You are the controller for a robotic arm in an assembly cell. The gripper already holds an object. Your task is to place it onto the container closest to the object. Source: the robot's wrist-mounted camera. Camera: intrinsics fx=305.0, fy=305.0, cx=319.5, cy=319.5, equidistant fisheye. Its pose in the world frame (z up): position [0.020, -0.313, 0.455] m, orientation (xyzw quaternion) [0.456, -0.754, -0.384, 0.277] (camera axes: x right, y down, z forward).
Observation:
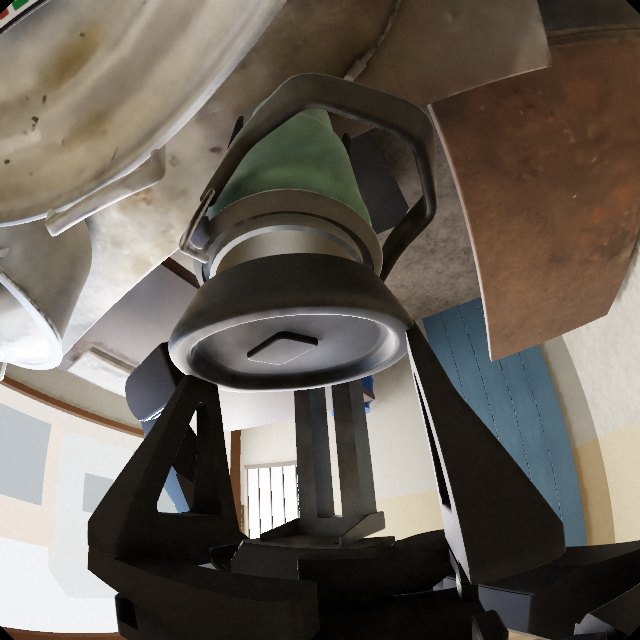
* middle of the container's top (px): (287, 287)
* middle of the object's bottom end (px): (287, 315)
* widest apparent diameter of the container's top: 156 px
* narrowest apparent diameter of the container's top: 103 px
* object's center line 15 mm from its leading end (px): (289, 352)
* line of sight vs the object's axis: 63°
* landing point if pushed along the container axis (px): (287, 276)
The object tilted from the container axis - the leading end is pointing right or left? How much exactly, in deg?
left, 3°
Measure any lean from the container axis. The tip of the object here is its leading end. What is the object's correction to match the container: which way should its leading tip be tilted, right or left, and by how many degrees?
Right, 3 degrees
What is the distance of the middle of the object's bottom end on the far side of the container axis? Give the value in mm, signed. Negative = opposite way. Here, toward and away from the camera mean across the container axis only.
-7
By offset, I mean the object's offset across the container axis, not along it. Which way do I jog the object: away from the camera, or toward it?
away
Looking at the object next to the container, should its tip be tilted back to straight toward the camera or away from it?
Its tip should be tilted back away from the camera.
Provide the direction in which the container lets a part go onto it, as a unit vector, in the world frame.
[0.00, 0.00, -1.00]
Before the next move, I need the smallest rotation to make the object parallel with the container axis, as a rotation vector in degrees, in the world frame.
[1, 8, 0]
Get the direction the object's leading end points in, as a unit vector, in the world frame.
[0.14, -0.02, -0.99]
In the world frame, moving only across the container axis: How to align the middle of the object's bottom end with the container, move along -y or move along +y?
+y
